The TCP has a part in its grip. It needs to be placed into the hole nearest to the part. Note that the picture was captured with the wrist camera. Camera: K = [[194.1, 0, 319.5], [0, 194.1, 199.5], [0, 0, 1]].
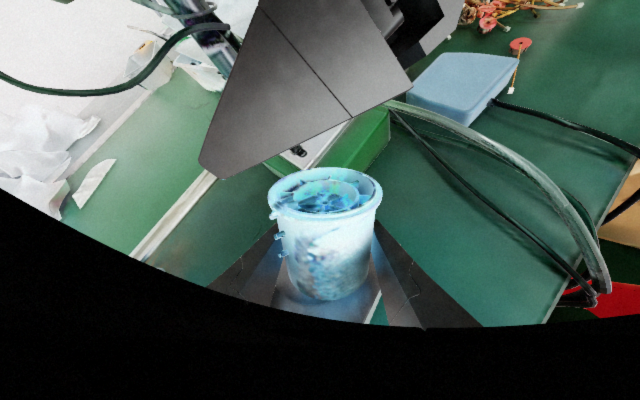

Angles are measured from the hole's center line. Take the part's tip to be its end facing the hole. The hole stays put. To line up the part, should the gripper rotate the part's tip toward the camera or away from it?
Rotate the tip 11° away from the camera.
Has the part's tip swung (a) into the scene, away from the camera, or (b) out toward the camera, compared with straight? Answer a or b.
b
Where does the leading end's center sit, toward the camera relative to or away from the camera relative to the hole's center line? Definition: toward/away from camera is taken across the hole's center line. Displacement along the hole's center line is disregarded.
toward
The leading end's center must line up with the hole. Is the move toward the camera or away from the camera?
away
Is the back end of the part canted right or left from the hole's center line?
left
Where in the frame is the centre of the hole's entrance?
(312, 261)
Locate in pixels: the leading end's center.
(327, 262)
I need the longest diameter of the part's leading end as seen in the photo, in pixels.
81 px
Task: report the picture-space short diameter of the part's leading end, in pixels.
65 px
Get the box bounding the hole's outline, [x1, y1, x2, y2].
[270, 228, 354, 305]
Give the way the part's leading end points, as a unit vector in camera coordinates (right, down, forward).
[0.05, 0.86, 0.52]
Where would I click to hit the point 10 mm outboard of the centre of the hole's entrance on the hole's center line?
(311, 252)
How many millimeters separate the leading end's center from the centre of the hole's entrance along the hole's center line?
5.4 mm
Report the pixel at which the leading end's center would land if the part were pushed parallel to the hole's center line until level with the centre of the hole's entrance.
(327, 267)
